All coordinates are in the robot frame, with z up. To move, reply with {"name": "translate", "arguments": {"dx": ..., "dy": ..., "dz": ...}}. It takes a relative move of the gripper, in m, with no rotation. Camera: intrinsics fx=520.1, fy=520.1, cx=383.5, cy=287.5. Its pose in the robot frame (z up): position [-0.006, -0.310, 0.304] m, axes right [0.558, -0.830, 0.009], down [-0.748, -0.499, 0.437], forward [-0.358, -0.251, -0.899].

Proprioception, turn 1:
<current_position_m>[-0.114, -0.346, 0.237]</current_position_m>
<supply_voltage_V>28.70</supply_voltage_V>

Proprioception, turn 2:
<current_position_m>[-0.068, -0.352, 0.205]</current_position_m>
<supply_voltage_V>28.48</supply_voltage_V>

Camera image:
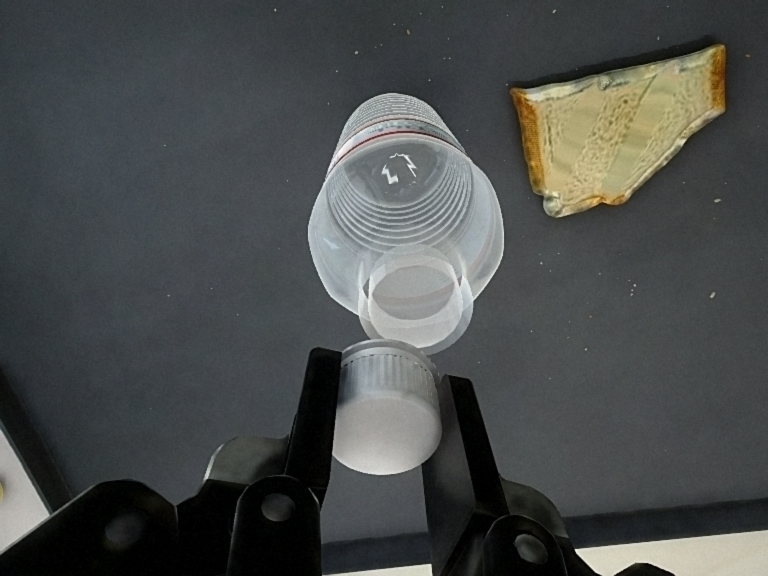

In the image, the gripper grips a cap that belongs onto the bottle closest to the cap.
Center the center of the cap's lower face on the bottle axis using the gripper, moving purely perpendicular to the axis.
{"name": "translate", "arguments": {"dx": 0.018, "dy": 0.003, "dz": 0.000}}
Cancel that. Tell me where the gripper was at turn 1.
[-0.114, -0.346, 0.237]
